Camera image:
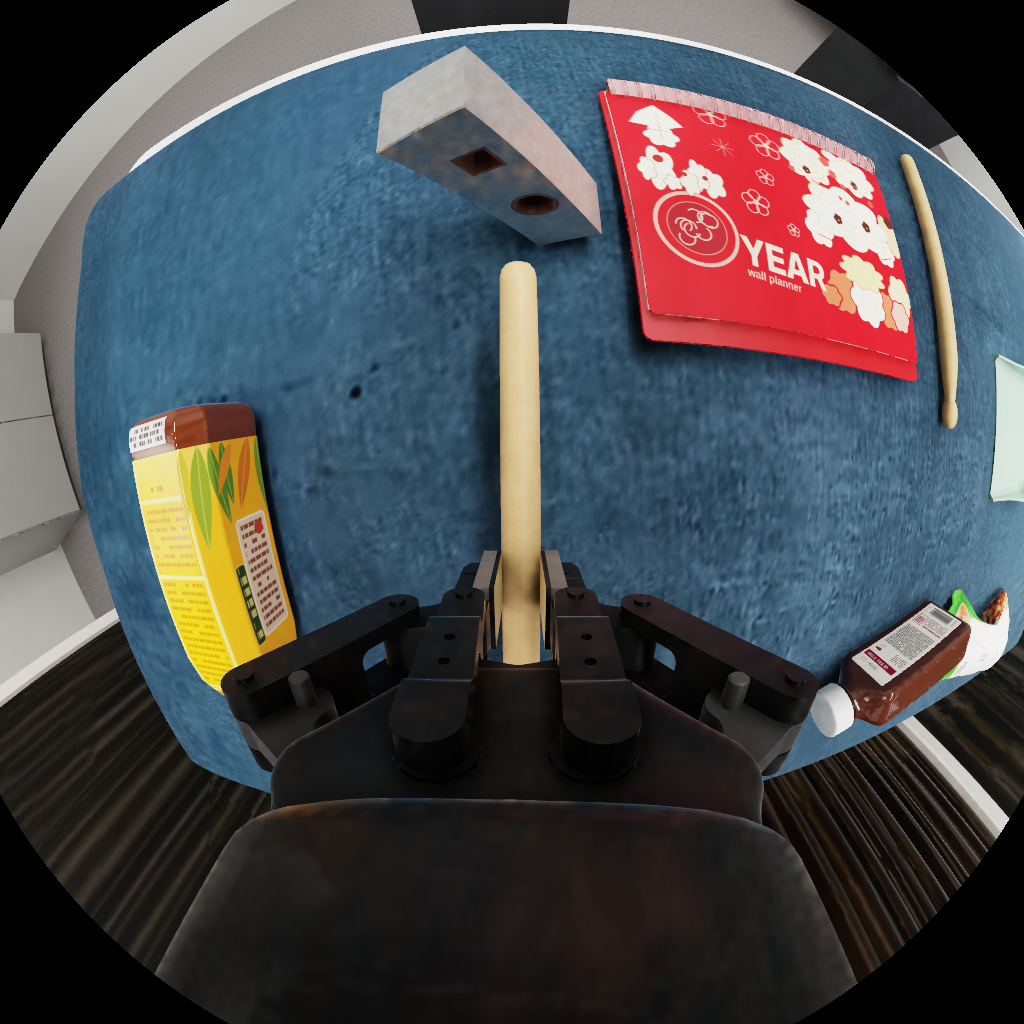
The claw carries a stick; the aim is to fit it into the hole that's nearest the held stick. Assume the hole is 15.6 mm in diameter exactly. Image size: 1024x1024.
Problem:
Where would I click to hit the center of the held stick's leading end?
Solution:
(517, 263)

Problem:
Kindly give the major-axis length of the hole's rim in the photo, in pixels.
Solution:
39 px

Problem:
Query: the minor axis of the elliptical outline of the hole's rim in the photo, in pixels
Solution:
17 px

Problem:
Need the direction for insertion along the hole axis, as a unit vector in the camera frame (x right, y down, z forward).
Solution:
[-0.04, -0.97, -0.25]

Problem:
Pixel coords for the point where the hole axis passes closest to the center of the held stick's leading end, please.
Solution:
(538, 270)

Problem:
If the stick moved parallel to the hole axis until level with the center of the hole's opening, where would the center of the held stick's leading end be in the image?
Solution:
(514, 195)

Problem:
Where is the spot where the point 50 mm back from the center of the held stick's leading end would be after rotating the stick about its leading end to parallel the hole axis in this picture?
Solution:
(523, 395)

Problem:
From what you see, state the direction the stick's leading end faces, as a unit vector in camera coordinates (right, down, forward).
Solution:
[-0.01, -0.97, -0.24]

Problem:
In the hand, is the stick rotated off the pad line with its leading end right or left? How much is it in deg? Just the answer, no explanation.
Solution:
0°

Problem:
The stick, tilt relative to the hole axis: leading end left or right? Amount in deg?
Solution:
right, 1°

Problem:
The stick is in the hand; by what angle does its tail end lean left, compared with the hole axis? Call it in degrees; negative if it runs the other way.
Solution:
1

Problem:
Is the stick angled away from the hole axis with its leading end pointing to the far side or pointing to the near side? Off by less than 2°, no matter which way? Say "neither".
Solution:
neither

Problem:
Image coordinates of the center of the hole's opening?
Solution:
(534, 204)

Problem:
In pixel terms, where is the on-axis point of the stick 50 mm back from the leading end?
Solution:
(519, 395)

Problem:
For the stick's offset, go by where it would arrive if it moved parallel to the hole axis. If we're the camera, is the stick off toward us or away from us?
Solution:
toward us

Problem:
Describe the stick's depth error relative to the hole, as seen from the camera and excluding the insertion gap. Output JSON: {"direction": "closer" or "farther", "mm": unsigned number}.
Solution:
{"direction": "closer", "mm": 9}

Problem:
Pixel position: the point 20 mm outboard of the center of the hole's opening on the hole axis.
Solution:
(537, 247)

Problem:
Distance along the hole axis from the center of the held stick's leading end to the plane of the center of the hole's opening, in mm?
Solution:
30 mm
